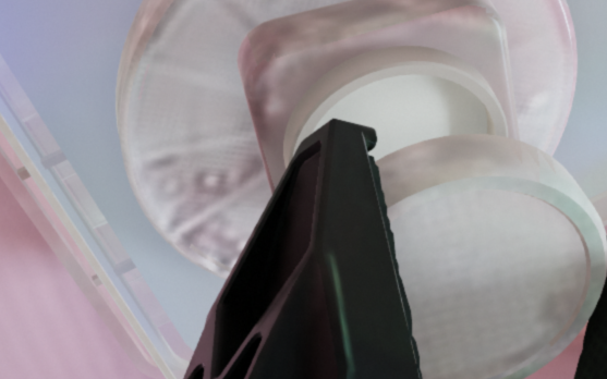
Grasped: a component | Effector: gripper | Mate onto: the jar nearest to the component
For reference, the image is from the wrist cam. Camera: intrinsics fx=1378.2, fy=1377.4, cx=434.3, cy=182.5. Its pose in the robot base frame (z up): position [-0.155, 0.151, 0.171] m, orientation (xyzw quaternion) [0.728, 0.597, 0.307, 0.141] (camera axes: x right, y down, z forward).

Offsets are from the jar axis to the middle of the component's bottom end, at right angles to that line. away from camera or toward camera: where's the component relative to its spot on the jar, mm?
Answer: toward camera, 2.1 mm

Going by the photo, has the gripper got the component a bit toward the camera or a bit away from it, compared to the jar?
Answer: A bit toward the camera, 2.1 mm.

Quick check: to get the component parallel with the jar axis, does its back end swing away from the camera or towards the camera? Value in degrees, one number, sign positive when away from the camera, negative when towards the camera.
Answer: 1

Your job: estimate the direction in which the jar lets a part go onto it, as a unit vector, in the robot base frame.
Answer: [0.00, 0.00, -1.00]

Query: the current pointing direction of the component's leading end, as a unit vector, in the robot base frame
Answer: [0.02, 0.00, -1.00]

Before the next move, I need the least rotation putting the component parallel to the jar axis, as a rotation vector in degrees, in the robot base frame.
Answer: [0, 1, 0]

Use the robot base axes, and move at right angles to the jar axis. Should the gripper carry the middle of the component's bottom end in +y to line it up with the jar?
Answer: Yes

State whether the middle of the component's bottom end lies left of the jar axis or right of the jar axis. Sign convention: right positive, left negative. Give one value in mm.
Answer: -0.3
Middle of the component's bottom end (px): (446, 257)
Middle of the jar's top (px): (402, 155)
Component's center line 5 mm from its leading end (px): (460, 287)
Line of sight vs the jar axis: 38 degrees
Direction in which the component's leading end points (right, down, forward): [-0.28, -0.55, 0.79]
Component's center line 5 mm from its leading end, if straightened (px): (460, 287)
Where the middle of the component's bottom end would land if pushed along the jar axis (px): (393, 144)
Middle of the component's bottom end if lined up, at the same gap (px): (455, 269)
